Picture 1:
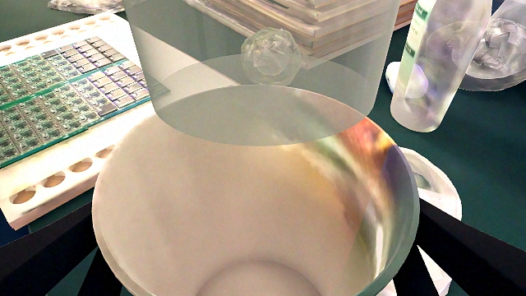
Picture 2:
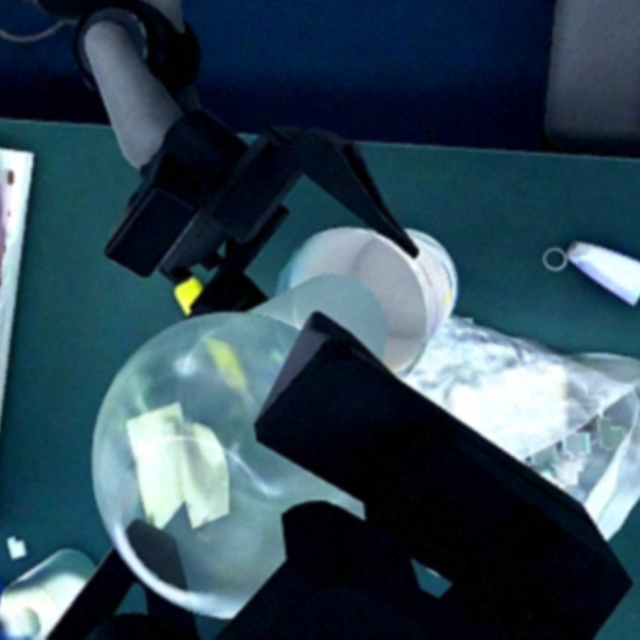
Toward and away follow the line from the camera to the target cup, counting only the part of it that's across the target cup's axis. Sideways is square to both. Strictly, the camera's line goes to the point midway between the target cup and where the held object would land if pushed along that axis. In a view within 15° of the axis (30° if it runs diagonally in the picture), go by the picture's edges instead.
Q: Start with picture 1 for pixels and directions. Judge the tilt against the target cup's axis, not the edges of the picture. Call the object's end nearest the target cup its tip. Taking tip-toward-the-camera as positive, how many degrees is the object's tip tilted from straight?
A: 9 degrees

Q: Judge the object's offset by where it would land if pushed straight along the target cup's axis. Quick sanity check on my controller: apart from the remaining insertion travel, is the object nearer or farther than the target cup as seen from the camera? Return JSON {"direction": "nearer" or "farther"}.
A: {"direction": "farther"}

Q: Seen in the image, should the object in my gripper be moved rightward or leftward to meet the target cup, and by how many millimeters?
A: Leftward, 2 mm
